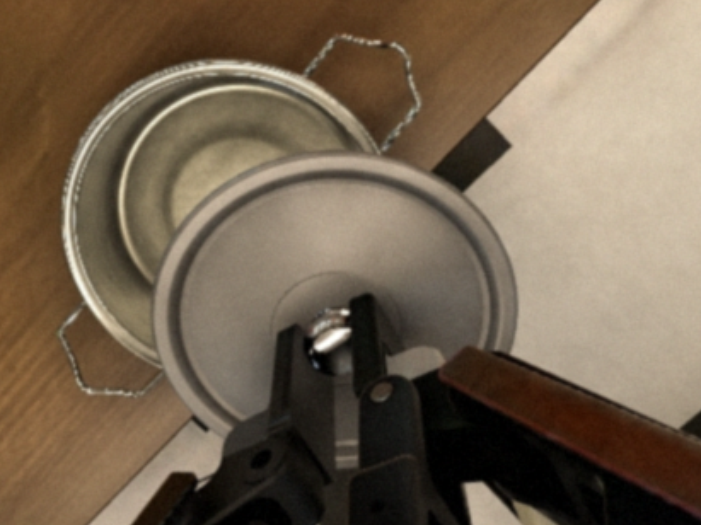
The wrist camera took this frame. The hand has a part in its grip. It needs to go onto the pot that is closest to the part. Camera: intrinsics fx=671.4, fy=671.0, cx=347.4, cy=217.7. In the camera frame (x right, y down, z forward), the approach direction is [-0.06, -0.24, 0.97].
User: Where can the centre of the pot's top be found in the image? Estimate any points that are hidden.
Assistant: (232, 231)
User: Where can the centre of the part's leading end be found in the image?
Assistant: (333, 313)
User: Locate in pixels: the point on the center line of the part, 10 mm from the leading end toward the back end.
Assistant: (334, 333)
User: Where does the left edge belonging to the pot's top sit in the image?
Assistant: (58, 209)
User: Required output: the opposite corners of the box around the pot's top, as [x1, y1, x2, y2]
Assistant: [59, 58, 400, 385]
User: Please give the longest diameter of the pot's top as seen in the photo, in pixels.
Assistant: 342
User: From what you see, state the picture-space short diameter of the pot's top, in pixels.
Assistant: 324
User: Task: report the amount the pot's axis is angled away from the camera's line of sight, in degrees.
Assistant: 16
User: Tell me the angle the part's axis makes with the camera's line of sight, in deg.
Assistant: 31
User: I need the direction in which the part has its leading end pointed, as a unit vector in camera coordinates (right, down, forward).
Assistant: [-0.04, -0.39, 0.92]
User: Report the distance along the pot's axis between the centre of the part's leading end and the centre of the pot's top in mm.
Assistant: 22 mm
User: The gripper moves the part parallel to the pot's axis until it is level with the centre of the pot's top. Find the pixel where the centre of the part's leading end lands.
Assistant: (330, 286)
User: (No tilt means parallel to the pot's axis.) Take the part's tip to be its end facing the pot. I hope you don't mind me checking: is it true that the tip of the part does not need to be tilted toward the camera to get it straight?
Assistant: Yes
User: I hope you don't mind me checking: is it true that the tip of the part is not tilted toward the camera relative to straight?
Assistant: No
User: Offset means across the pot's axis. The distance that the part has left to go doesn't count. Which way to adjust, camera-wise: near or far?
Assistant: Near.
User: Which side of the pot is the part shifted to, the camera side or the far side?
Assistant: The far side, 13 mm.
